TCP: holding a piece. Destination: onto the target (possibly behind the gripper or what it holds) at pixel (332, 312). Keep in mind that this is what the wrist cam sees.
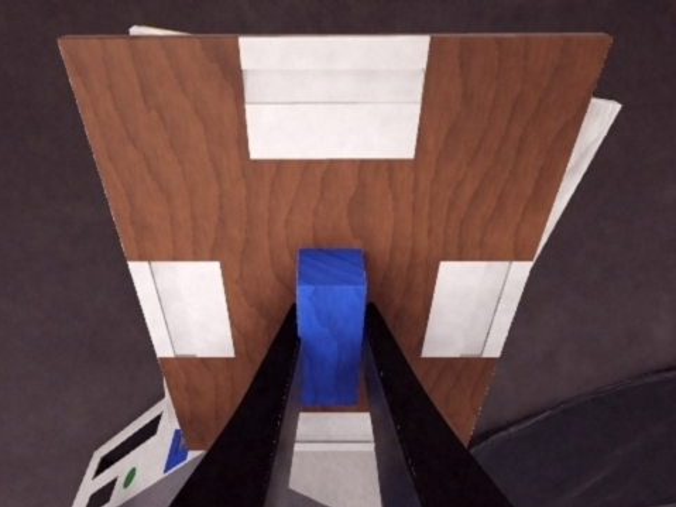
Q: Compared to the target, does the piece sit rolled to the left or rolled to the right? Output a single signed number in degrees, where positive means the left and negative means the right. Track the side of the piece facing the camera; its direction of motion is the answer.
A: 8.5
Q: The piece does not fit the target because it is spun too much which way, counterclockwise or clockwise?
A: counterclockwise
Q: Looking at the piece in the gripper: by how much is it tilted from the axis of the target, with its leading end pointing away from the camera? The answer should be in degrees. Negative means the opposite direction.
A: 1.0
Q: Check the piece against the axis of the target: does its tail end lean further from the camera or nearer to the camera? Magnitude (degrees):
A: Nearer, 1.0°
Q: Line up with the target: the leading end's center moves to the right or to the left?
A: Right
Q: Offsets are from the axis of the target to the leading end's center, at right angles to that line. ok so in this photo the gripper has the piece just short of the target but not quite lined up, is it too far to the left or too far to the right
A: too far to the left
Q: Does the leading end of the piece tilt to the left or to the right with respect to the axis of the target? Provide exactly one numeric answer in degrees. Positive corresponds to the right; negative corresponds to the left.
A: 0.3
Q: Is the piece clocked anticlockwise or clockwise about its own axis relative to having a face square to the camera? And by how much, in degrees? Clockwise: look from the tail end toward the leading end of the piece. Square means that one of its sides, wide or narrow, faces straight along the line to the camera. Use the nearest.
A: Clockwise, 2.1°
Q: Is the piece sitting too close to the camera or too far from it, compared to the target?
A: Too close
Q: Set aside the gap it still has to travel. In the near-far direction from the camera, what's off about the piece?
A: It's too near the camera.
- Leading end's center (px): (328, 304)
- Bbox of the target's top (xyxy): [126, 25, 625, 450]
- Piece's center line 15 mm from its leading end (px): (329, 341)
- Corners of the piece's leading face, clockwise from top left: (65, 34), (603, 32), (463, 441), (189, 441)
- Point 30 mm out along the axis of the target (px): (335, 395)
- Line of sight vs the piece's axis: 41.3°
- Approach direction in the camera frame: [0.00, -0.62, 0.79]
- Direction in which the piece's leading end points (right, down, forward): [0.00, -0.60, 0.80]
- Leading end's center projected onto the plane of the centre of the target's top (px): (328, 297)
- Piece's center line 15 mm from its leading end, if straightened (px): (329, 342)
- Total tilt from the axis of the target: 1.1°
